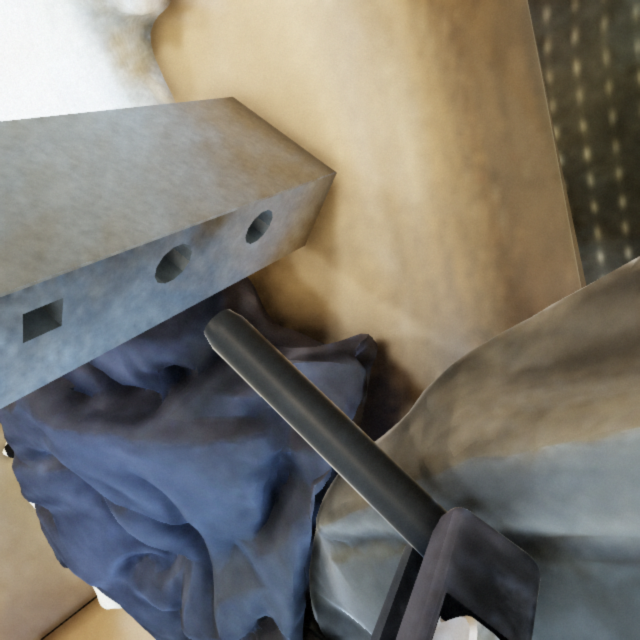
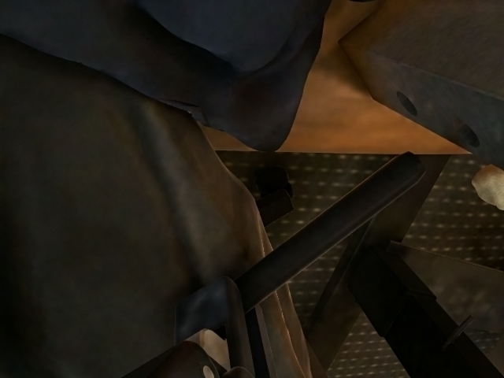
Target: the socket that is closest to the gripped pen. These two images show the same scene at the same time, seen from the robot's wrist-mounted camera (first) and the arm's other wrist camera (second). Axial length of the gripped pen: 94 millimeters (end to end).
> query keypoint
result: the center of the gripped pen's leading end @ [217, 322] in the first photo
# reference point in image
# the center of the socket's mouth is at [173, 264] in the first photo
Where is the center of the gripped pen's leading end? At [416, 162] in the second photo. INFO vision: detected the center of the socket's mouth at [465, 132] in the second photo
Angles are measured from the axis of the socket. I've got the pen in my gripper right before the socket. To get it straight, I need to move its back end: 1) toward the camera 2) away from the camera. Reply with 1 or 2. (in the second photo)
2

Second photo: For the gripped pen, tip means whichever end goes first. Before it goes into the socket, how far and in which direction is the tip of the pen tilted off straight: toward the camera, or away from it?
4° away from the camera

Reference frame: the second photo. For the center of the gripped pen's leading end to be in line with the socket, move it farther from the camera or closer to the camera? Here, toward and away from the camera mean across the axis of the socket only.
farther

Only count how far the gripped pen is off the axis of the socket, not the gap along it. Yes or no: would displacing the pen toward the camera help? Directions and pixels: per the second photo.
No
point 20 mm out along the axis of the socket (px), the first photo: [229, 310]
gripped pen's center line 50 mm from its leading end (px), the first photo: [361, 463]
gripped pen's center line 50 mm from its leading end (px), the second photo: [293, 255]
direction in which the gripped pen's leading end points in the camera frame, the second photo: [0.79, -0.61, -0.04]
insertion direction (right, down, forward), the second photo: [0.78, -0.62, -0.11]
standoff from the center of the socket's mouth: 18.9 mm
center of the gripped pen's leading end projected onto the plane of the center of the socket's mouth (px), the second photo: [464, 124]
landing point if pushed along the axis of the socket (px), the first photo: [165, 278]
